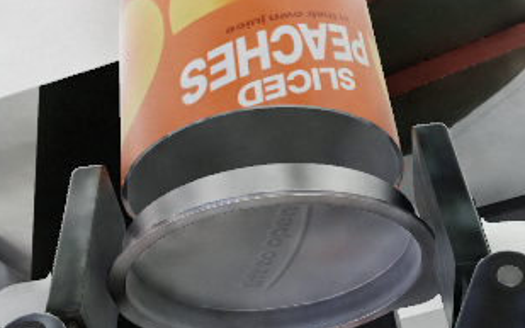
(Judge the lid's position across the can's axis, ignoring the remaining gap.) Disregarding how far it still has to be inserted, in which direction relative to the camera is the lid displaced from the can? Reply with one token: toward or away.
toward
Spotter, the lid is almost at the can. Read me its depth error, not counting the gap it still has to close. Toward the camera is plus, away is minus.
+9.0 mm
